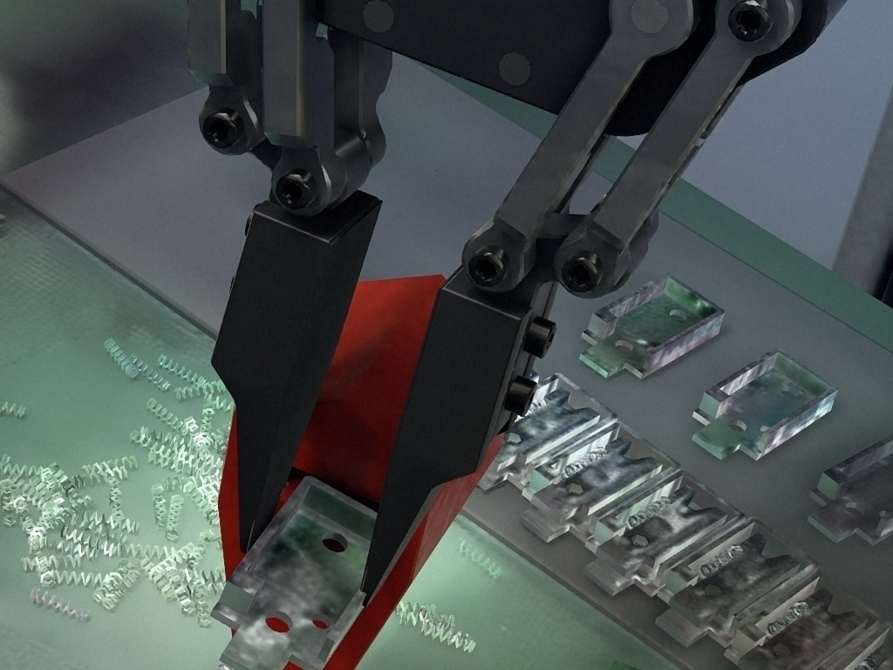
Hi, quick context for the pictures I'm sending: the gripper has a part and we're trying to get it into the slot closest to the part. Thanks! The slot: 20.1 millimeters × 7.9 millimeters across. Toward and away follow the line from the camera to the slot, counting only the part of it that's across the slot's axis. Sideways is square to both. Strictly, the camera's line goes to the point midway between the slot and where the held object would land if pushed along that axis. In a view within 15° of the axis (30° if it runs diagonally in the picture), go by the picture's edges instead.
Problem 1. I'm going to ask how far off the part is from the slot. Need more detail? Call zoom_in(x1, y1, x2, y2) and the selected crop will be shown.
zoom_in(160, 300, 530, 670)
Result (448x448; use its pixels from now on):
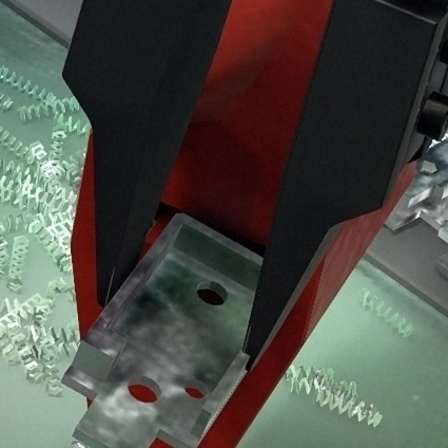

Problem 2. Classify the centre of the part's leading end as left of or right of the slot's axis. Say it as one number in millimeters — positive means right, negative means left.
6

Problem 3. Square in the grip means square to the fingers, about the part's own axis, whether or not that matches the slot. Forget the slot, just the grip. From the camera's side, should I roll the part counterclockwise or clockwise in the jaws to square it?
counterclockwise

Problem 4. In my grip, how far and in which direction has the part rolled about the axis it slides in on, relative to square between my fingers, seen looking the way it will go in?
8.1° clockwise

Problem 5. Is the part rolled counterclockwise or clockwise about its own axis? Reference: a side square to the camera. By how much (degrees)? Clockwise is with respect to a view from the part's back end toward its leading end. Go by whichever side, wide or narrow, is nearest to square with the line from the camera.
Counterclockwise, 8.2 degrees

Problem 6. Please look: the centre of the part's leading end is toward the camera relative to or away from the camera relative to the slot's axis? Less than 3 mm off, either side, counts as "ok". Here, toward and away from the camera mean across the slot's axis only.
Toward

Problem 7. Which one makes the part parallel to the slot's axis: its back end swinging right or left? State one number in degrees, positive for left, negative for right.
0.4

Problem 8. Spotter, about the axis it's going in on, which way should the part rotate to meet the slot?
Counterclockwise

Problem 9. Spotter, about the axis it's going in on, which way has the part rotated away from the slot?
Clockwise

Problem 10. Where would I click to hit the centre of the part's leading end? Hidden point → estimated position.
(232, 260)

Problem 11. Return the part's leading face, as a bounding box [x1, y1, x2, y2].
[164, 209, 302, 311]

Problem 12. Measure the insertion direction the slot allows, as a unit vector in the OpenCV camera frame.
[0.38, -0.51, 0.78]

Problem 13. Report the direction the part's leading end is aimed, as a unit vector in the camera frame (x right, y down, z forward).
[0.37, -0.50, 0.78]

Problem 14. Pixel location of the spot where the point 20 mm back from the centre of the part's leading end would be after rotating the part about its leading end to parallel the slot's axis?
(168, 350)
